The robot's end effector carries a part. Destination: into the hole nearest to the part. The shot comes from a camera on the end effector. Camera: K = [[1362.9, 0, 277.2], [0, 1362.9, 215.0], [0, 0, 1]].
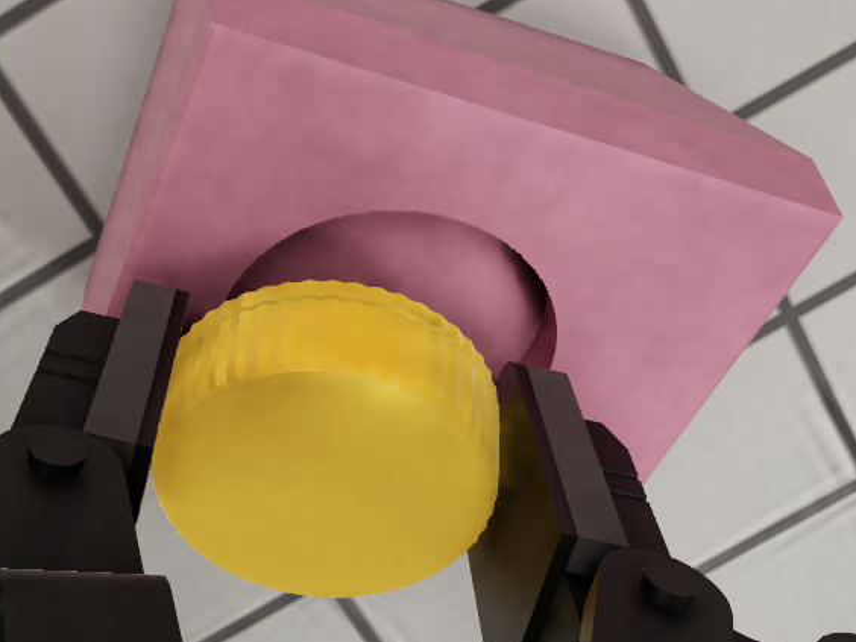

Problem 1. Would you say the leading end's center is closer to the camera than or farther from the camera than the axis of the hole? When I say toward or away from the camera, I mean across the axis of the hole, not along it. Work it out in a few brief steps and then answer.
Leading end at (328,406), hole at (385,346)
Gap along the axis ≈ 10.9 mm
Pushed straight in, it lands at (327,344)
Its miss has a component of 4.4 px closer to the camera
Scale that way ≈ 5.94 px/mm
Offset = 4.4 / 5.94 = 0.7 mm
Answer: Closer

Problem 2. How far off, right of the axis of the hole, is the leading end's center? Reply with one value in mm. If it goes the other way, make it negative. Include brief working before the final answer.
Leading end at (328,406), hole at (385,346)
Gap along the axis ≈ 10.9 mm
Pushed straight in, it lands at (327,344)
Its miss has a component of 58.6 px left
Scale that way ≈ 8.02 px/mm
Offset = 58.6 / 8.02 = 7.3 mm
Answer: -7.3

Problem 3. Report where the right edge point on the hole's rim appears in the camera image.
(557,338)

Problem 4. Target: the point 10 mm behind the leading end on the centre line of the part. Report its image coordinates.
(323,470)

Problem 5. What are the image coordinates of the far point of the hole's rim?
(389,463)

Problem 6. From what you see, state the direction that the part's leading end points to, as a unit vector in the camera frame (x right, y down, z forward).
[0.08, -0.61, 0.79]

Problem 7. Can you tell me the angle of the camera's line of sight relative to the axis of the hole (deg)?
43

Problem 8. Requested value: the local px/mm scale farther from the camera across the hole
5.9

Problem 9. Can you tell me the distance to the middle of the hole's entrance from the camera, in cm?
17.2 cm

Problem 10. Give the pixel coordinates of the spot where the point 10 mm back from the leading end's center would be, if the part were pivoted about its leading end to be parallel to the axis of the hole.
(330,470)
